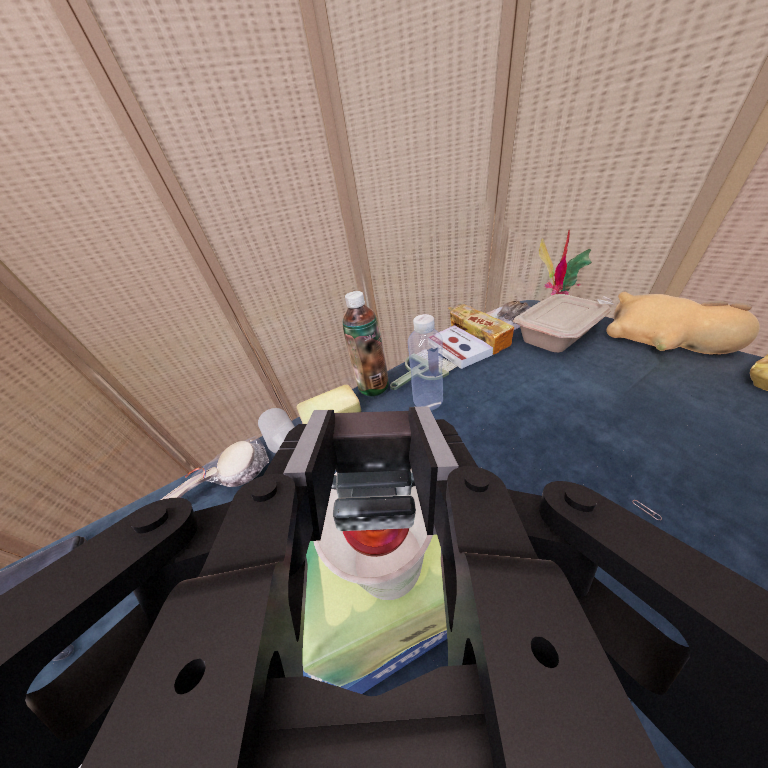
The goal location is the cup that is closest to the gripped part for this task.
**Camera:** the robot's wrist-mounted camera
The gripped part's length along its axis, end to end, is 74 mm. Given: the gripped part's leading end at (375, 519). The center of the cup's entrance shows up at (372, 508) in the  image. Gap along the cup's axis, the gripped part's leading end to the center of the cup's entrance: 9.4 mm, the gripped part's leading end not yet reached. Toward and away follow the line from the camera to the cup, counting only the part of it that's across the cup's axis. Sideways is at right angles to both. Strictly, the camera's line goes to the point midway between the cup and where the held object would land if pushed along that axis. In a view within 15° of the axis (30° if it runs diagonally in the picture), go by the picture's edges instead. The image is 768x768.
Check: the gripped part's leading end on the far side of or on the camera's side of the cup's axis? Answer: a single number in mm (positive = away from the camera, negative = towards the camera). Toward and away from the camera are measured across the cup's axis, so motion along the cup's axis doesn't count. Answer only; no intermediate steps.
-11.0

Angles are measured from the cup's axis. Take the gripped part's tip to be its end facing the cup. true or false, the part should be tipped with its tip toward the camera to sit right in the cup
true

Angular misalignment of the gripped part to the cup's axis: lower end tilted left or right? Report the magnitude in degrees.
Left, 7°

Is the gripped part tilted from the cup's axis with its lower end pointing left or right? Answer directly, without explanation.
Left
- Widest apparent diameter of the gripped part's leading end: 71 px
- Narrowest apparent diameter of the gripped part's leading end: 67 px
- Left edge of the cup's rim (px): (316, 534)
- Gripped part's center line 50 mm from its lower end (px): (373, 467)
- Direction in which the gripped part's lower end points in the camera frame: [0.00, 0.76, 0.64]
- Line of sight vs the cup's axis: 27°
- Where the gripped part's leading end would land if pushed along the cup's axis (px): (378, 526)
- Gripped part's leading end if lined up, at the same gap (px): (370, 500)
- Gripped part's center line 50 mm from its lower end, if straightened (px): (356, 466)
